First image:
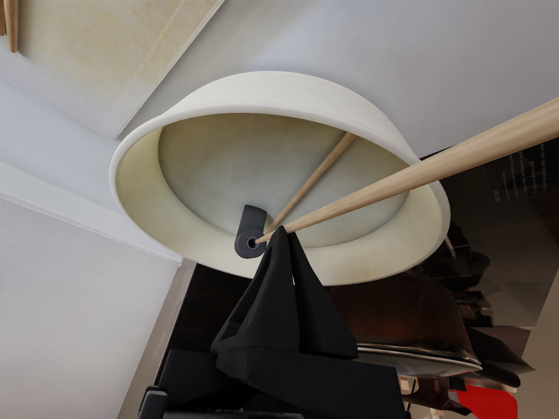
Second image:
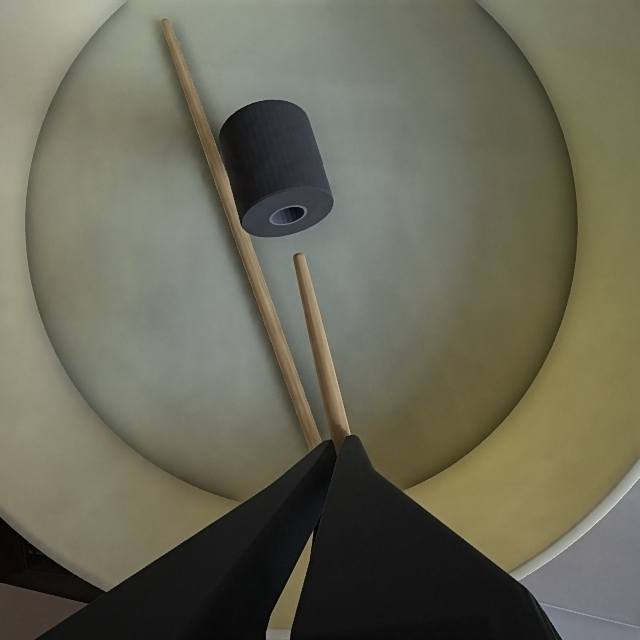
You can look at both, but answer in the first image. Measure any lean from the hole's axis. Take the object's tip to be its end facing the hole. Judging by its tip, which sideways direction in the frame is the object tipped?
Left

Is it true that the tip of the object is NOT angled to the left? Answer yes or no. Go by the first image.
no

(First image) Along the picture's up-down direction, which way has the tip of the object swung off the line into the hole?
Downward

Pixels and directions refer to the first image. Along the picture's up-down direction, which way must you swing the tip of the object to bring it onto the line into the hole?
Upward

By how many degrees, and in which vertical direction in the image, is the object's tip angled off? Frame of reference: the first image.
2° down
